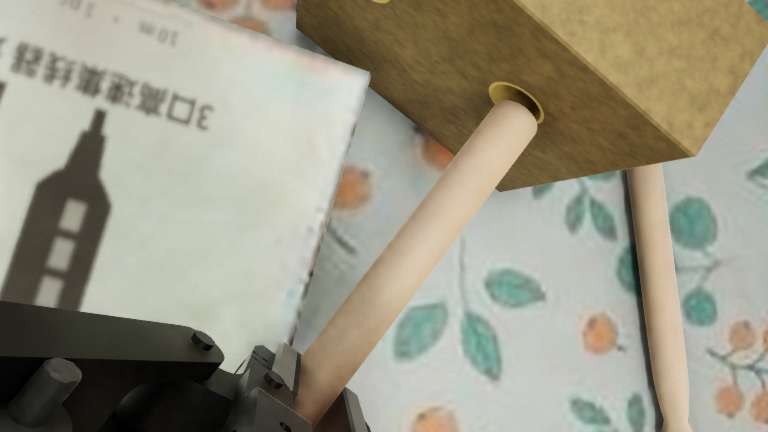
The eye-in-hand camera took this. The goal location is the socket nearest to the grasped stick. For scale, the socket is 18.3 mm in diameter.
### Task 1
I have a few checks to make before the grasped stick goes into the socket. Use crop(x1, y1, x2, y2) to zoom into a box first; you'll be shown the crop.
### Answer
crop(410, 60, 580, 230)
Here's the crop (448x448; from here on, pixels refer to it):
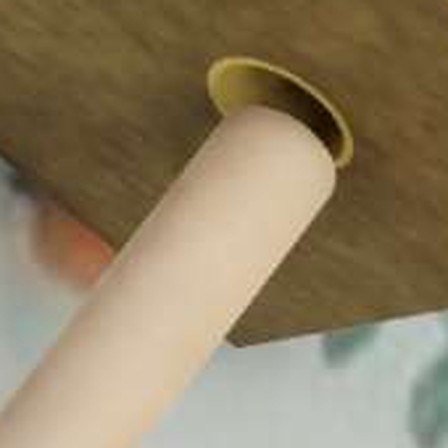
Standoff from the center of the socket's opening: 2 mm
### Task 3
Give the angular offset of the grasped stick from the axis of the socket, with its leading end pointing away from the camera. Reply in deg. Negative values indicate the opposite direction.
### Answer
-2
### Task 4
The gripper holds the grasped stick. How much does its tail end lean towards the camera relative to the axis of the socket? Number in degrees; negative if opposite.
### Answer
-2
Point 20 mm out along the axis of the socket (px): [189, 239]
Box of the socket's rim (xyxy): [216, 64, 344, 163]
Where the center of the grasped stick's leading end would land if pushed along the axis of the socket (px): [303, 121]
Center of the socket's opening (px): [278, 115]
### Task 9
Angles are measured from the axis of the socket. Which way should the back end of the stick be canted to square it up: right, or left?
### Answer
It should be canted right.
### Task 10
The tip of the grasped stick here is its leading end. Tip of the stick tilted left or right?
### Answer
Right
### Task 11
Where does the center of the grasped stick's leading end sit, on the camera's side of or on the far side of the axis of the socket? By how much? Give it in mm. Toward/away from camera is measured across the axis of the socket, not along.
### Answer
Camera's side, 2 mm
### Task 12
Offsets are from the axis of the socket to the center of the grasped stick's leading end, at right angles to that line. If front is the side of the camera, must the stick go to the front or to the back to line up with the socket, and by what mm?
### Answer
To the back, 2 mm.
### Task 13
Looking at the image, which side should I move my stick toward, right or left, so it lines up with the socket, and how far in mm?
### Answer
Left, 3 mm
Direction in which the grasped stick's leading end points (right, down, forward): [0.61, -0.79, 0.09]
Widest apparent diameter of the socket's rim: 146 px
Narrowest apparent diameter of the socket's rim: 70 px
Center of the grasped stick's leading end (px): [295, 132]
